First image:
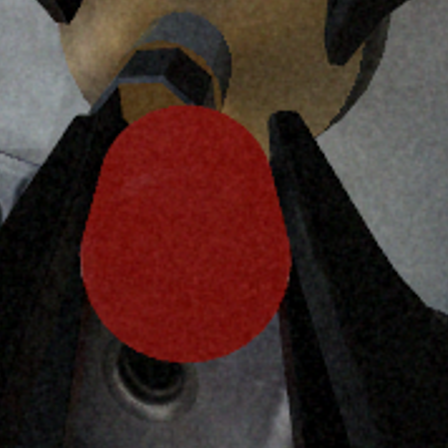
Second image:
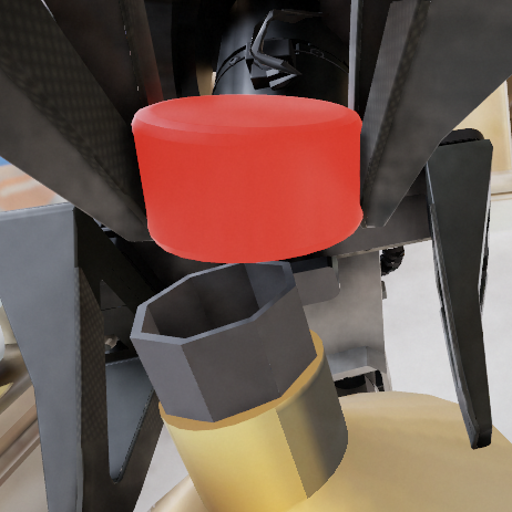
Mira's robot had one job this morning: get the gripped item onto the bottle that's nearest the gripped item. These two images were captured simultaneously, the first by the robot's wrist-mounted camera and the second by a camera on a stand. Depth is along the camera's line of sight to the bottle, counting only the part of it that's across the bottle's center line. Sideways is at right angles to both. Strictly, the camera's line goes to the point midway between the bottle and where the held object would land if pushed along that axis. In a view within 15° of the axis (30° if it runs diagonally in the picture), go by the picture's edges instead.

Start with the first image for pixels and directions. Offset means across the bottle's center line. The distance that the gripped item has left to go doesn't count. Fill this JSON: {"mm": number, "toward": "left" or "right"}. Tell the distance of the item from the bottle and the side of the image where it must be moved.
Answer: {"mm": 11, "toward": "left"}

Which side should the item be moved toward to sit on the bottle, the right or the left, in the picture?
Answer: left

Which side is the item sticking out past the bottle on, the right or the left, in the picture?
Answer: right

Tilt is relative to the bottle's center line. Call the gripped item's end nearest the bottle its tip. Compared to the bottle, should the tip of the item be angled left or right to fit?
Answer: Right.
